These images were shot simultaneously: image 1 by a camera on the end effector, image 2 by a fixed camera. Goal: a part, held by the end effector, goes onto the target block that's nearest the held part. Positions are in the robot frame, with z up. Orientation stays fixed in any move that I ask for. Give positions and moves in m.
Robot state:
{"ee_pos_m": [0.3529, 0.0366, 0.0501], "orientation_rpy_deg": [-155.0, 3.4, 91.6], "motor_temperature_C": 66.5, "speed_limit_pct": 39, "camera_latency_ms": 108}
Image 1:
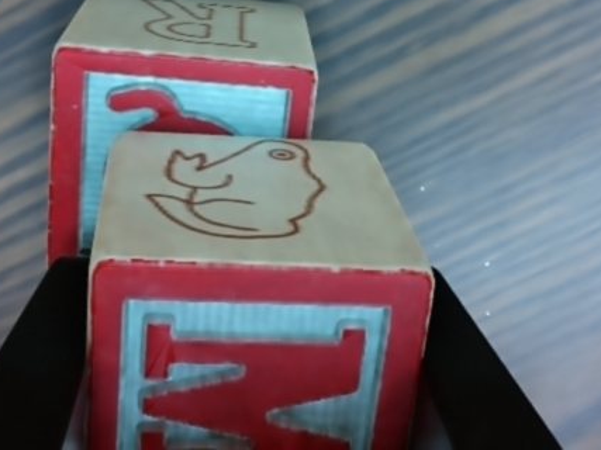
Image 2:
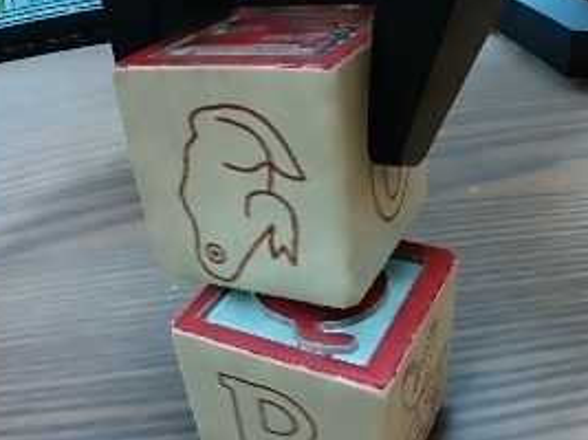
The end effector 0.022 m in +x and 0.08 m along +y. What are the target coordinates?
[0.3749, 0.1166, 0.0501]
